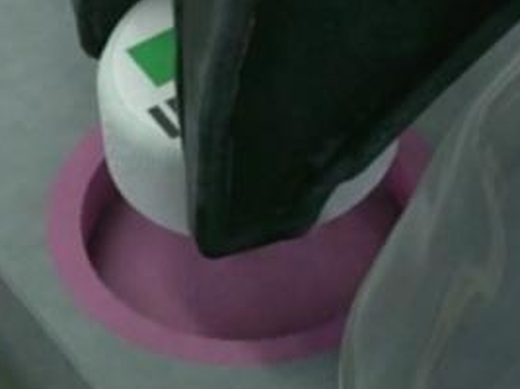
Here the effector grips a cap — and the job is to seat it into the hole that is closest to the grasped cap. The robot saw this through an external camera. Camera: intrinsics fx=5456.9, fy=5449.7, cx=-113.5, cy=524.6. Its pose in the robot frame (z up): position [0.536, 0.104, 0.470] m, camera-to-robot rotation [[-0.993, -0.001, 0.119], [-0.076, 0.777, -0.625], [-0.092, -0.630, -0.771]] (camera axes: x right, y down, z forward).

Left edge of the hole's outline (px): (80, 225)
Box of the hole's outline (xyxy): [80, 93, 413, 339]
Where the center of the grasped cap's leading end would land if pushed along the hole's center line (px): (256, 202)

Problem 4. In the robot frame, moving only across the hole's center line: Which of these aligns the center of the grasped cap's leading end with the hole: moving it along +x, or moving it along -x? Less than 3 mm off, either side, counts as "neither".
neither

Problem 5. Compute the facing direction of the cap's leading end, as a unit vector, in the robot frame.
[-0.06, 0.02, -1.00]

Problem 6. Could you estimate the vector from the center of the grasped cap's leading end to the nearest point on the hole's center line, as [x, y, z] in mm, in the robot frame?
[1.0, 1.8, 0.0]
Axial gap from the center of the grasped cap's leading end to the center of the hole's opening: 11 mm
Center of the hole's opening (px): (246, 214)

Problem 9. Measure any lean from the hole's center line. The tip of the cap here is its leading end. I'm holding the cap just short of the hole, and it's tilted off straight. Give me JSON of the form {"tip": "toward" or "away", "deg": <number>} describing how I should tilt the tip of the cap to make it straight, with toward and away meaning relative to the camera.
{"tip": "away", "deg": 1.5}

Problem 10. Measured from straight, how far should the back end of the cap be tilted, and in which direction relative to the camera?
1.5°, toward the camera

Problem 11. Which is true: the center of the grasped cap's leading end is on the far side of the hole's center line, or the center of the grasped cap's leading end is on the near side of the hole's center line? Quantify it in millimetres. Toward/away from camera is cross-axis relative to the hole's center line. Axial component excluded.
Far side, 2 mm
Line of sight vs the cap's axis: 44.8°

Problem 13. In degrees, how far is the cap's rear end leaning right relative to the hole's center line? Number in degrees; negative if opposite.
-3.4

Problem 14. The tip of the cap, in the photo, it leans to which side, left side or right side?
right
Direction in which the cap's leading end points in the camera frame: [0.15, 0.65, 0.75]
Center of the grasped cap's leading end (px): (252, 134)
